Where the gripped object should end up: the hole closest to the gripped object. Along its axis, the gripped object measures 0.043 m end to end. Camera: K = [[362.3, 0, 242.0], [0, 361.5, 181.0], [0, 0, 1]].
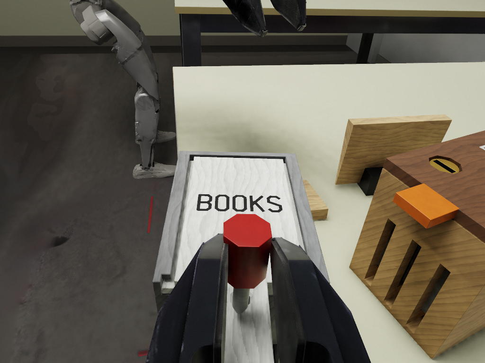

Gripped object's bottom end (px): (239,310)
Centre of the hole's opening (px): (241,298)
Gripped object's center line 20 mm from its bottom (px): (242,276)
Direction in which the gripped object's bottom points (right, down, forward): [-0.06, 0.81, 0.59]
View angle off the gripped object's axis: 34°
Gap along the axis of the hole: 2.3 mm
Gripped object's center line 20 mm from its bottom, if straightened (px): (241,277)
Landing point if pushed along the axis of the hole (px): (239,314)
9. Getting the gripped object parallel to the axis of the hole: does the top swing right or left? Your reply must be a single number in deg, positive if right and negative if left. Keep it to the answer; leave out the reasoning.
-1
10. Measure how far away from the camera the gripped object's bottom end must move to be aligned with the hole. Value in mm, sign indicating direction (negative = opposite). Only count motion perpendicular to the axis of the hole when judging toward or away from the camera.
7.3
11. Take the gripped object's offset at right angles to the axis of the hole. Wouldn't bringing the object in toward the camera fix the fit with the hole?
No
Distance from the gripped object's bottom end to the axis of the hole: 7.3 mm
